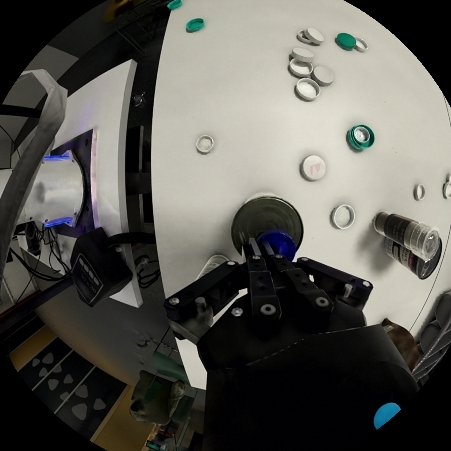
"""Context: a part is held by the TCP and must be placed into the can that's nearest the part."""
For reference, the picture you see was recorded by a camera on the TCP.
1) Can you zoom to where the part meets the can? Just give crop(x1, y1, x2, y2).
crop(200, 150, 360, 310)
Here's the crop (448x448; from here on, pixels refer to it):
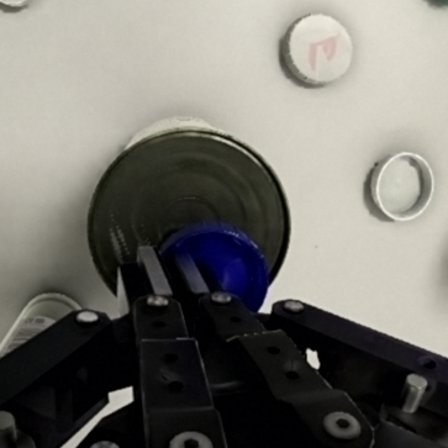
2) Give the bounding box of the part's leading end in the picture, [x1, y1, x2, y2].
[154, 219, 261, 319]
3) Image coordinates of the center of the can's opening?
(189, 232)
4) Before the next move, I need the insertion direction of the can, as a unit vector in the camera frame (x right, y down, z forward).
[0.19, -0.24, 0.95]
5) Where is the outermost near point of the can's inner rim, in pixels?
(169, 132)
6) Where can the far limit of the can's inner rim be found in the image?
(205, 323)
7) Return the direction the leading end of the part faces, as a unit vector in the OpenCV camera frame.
[0.18, -0.29, 0.94]
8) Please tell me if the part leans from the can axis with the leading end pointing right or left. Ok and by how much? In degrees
0.0°
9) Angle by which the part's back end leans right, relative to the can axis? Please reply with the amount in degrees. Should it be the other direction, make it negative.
0.0
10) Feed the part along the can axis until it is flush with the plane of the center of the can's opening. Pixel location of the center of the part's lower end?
(206, 265)
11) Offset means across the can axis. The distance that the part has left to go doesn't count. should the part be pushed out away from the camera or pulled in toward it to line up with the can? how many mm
pulled in toward the camera, 13.6 mm
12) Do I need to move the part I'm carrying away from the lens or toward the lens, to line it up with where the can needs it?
I need to move it toward the lens.
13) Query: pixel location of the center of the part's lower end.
(208, 271)
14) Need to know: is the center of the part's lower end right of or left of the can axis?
right
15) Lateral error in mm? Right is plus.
4.0 mm
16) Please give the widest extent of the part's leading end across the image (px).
108 px
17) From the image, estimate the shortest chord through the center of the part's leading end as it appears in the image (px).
99 px
